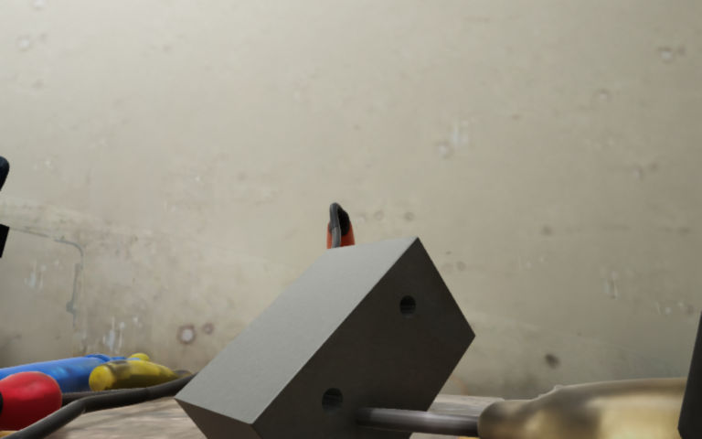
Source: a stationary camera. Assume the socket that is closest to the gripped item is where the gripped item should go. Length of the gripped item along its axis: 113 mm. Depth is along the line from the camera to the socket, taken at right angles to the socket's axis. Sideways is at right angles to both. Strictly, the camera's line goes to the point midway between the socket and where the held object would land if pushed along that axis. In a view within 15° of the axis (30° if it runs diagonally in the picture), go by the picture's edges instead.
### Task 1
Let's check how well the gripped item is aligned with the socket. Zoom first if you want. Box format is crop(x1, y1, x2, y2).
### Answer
crop(290, 249, 480, 439)
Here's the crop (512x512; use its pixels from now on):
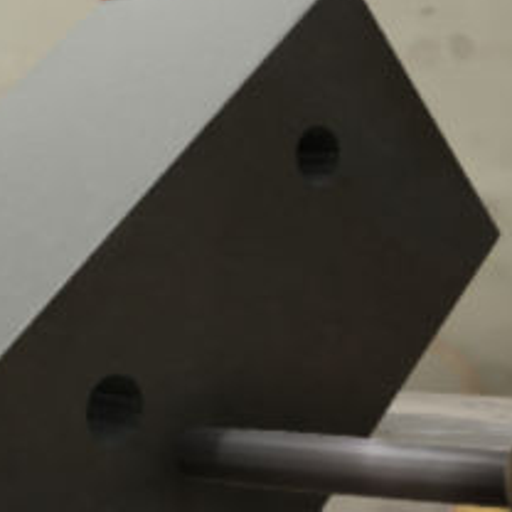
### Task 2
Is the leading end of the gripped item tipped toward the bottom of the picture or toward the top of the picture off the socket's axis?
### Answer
Down
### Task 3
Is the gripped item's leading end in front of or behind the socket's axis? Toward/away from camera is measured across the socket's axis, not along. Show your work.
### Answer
Leading end at (186, 452), socket at (115, 409)
Gap along the axis ≈ 0.8 mm
Pushed straight in, it lands at (180, 451)
Its miss has a component of 72.5 px away from the viewer
Scale that way ≈ 8.35 px/mm
Offset = 72.5 / 8.35 = 8.7 mm
Final answer: Behind
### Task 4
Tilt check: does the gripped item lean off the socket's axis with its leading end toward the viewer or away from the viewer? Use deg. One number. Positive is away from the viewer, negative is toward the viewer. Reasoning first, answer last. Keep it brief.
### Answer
If it were straight, the gripped item would be seen about 41° from end-on
It's seen about 44° from end-on
Its rear end leans 44 - 41 = 3° away from the viewer, so its leading end points toward the viewer
Final answer: -3
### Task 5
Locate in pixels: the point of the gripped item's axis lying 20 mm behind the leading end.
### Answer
(351, 466)
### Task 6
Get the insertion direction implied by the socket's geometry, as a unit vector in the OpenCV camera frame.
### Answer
[-0.63, 0.13, 0.77]
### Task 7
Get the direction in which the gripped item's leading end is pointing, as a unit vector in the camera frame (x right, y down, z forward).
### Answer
[-0.68, 0.21, 0.70]
